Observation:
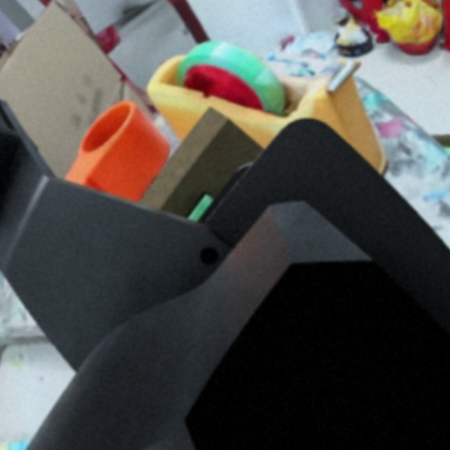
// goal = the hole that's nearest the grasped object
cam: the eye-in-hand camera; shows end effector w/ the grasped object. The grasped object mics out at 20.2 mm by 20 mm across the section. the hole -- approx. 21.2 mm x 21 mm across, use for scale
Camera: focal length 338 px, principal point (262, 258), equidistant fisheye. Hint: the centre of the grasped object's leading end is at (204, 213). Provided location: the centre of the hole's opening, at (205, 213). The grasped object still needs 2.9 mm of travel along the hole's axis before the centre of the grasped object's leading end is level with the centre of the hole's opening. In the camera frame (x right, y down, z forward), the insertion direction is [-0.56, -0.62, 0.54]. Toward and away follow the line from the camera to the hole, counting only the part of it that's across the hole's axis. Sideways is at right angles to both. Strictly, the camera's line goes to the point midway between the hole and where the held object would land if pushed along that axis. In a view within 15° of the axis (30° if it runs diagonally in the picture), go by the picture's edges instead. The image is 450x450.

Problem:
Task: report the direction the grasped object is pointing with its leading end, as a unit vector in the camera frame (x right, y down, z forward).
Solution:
[-0.68, -0.66, 0.32]
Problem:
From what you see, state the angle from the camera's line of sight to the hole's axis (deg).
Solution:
45
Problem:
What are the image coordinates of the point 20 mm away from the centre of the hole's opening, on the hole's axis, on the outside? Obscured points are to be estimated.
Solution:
(223, 235)
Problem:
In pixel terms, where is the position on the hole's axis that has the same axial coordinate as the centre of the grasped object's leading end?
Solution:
(207, 216)
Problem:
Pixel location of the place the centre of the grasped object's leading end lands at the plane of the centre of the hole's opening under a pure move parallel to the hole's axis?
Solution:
(202, 210)
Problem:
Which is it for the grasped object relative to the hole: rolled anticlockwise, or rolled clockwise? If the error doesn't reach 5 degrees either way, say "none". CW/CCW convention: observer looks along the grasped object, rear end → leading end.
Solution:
none
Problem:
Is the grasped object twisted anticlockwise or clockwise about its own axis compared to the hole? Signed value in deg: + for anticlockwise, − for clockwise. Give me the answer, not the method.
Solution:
1
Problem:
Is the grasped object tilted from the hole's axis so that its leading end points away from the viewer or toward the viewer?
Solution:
Toward
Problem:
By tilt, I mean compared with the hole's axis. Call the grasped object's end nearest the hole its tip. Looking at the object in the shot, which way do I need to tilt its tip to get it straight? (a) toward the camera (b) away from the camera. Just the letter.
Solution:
b
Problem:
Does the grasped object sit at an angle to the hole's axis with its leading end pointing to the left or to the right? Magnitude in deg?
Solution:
4 degrees left
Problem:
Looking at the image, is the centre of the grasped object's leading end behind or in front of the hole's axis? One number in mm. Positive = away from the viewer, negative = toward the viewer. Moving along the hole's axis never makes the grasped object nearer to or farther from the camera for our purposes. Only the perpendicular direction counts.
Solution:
-4
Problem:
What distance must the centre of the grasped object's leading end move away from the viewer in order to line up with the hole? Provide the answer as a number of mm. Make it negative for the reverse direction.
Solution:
4
